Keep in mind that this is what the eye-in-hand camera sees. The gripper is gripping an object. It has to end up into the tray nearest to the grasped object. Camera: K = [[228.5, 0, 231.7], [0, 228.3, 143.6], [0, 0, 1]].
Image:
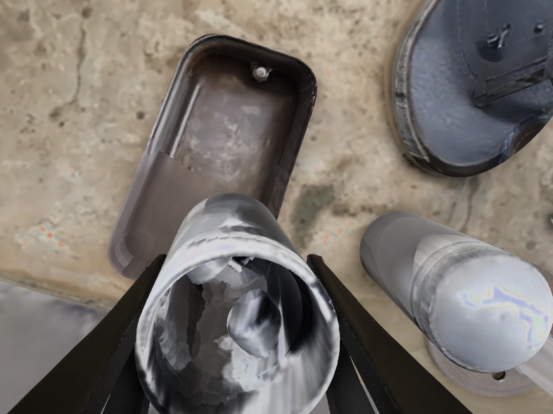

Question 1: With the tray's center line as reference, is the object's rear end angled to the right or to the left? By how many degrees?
0°
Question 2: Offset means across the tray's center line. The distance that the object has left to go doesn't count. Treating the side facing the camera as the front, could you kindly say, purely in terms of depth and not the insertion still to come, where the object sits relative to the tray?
Behind it
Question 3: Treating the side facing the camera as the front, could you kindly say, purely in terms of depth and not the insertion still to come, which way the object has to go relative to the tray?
Toward the front
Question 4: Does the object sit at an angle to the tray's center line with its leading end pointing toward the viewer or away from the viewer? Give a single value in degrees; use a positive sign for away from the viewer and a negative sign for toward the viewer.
0
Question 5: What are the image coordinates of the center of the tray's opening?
(211, 171)
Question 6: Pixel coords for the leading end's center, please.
(227, 243)
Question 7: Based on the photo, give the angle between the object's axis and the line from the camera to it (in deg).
27
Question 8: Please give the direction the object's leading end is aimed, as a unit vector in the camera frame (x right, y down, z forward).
[0.02, -0.06, 1.00]
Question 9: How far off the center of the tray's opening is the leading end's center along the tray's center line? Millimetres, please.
Unclear from nearly end-on: roughly 9 to 24 mm. A look from the side would settle it.
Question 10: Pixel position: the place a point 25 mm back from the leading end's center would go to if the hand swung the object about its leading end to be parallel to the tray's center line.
(225, 272)
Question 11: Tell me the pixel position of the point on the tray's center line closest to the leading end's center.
(206, 179)
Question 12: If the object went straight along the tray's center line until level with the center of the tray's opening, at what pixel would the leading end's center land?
(229, 226)
